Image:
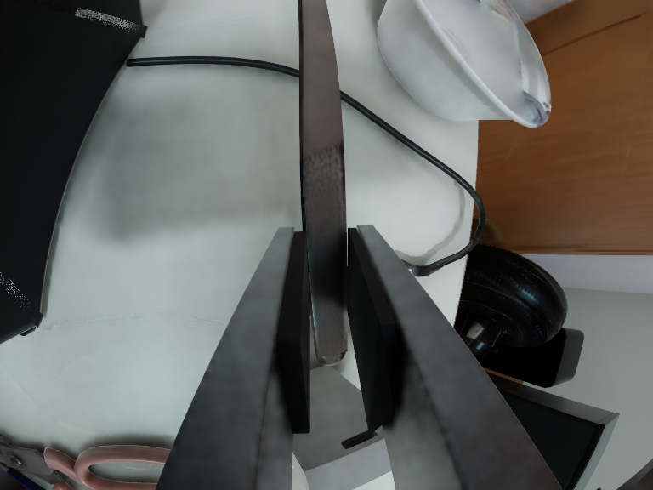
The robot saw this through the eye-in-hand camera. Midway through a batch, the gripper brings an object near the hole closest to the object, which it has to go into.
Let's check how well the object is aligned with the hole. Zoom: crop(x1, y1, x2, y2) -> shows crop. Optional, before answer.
crop(220, 200, 510, 490)
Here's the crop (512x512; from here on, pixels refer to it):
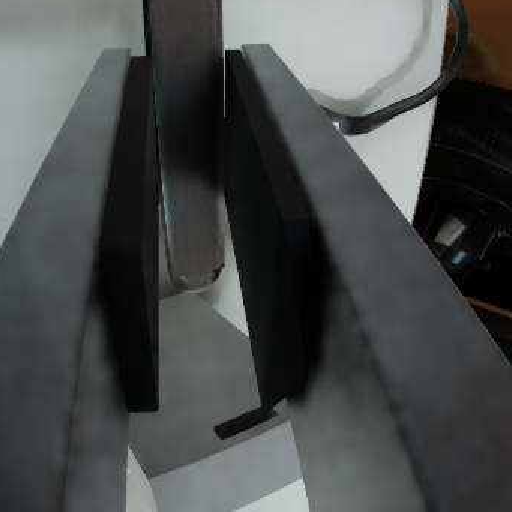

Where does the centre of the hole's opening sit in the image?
(245, 421)

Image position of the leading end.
(197, 291)

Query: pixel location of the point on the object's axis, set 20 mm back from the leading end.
(190, 186)

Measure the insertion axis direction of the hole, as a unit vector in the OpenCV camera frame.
[0.15, 0.99, 0.05]

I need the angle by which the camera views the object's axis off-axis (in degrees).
54

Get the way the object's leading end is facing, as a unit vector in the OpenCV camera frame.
[0.06, 0.98, 0.20]

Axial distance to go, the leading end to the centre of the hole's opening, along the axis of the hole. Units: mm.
28.7 mm

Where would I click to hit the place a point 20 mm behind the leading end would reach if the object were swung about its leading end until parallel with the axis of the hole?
(179, 181)

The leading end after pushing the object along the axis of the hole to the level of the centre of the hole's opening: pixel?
(218, 416)

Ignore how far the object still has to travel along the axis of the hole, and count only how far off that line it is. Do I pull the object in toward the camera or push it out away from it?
Pull it in toward the camera, 3.0 mm.

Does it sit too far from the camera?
Yes.

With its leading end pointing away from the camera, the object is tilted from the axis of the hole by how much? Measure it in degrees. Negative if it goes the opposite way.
9

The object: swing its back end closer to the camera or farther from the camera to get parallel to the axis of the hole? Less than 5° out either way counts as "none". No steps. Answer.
Farther

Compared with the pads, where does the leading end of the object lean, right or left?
Right

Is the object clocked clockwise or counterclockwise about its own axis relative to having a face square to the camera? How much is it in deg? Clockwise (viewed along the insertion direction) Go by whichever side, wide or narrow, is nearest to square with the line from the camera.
15° counterclockwise

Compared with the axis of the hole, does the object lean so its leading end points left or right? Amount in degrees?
4° left

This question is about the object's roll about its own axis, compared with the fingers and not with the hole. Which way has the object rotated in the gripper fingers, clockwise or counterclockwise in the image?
Counterclockwise

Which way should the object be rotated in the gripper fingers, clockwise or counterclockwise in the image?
Clockwise
